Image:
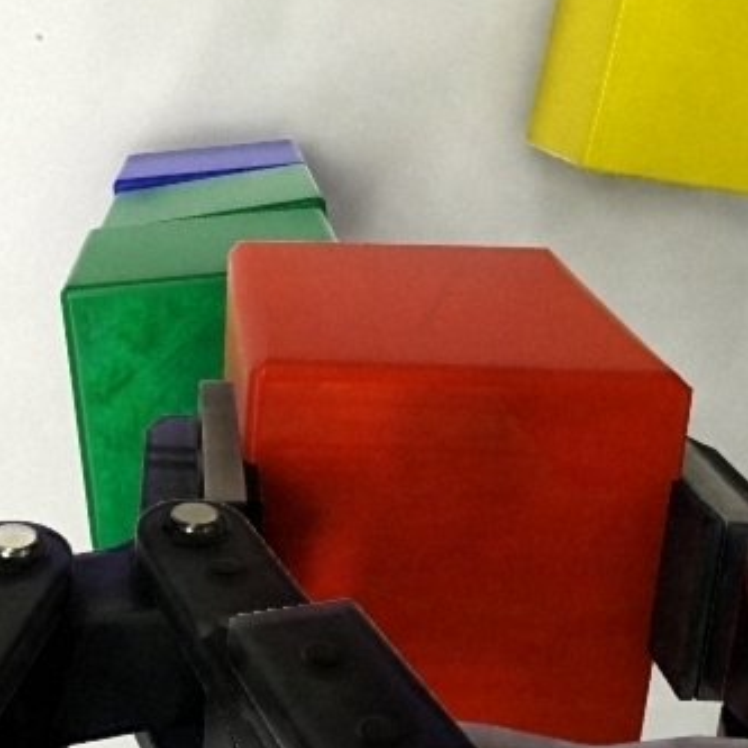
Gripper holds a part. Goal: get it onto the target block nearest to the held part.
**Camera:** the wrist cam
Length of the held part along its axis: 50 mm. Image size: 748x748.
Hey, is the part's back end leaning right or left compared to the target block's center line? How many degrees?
0°

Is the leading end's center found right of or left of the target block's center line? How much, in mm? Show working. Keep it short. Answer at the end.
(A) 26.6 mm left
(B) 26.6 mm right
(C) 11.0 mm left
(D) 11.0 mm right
Leading end at [380, 390], target block at [218, 416]
Gap along the axis ≈ 9.7 mm
Pushed straight on, it lands at [371, 371]
Its miss has a component of 159.5 px right
Scale that way ≈ 5.99 px/mm
Offset = 159.5 / 5.99 = 26.6 mm
=> B

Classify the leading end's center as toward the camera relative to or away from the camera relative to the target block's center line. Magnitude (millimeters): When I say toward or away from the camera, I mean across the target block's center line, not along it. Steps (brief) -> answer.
Leading end at [380, 390], target block at [218, 416]
Gap along the axis ≈ 9.7 mm
Pushed straight on, it lands at [371, 371]
Its miss has a component of 14.4 px toward the camera
Scale that way ≈ 5.67 px/mm
Offset = 14.4 / 5.67 = 2.5 mm
=> Toward, 2.5 mm

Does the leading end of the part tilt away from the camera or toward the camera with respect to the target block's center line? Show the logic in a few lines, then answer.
Leading end at [380, 390]
50 mm back along its center line: [453, 564]
If it were straight, that would be at [443, 534]
The difference has a component of 31.3 px away from the camera
At about 7.91 px/mm, that's 31.3 / 7.91 = 4.0 mm
Its back end leans asin(4.0 / 50) = 5° that way, so its leading end points toward the camera
=> Toward

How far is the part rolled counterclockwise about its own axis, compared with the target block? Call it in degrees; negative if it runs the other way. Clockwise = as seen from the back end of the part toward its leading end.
-7

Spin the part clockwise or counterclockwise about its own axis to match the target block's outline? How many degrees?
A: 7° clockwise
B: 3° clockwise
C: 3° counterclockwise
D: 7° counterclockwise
D

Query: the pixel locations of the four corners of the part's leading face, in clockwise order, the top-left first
[229, 237], [557, 245], [523, 535], [217, 524]

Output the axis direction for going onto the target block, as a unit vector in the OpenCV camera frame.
[0.08, -0.19, 0.98]

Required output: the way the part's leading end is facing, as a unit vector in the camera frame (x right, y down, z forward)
[0.06, -0.26, 0.96]

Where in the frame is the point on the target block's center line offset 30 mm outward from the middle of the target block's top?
[221, 490]
